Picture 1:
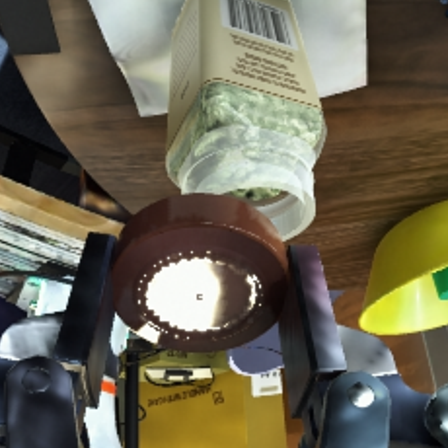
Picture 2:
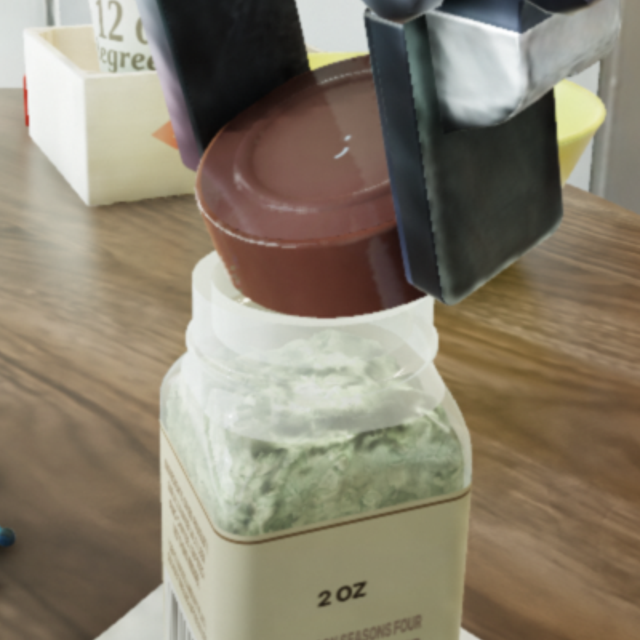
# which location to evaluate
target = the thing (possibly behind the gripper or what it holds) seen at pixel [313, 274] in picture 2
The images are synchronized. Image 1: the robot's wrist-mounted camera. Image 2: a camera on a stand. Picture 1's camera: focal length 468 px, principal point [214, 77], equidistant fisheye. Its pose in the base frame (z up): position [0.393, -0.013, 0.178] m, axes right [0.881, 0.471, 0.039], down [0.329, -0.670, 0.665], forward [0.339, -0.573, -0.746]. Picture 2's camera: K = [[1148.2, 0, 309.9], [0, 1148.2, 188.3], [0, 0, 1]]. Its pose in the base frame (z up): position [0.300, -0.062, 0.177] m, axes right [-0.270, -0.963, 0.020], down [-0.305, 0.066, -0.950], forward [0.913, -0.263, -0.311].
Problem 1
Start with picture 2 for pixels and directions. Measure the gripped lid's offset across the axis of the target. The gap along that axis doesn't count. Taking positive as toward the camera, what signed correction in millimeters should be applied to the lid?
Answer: -13 mm
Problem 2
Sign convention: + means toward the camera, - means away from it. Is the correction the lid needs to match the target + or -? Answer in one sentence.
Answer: The correction is -.
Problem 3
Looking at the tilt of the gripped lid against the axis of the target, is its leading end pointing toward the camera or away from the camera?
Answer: away
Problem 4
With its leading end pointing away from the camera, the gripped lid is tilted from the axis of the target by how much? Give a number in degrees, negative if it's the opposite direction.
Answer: 18
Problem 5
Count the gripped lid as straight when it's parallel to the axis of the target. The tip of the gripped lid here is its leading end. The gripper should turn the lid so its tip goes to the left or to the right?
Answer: So the tip goes to the left.
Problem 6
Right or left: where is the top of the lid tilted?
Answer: left
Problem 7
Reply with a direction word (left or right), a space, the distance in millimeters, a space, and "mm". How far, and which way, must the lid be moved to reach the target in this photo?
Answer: left 8 mm
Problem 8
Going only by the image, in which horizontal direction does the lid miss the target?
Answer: Rightward
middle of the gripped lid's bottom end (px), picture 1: [199, 265]
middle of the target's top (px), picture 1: [250, 218]
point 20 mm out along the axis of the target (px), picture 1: [257, 282]
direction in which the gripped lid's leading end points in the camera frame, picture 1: [-0.04, -0.30, 0.95]
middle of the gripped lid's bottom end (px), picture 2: [370, 207]
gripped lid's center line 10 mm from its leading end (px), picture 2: [352, 150]
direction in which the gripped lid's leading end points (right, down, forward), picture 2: [0.28, 0.78, 0.55]
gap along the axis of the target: 0.016 m
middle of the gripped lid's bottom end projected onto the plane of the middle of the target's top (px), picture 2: [367, 309]
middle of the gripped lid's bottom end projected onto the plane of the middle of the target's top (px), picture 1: [198, 214]
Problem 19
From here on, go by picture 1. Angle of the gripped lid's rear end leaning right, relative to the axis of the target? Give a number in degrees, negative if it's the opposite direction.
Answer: 1
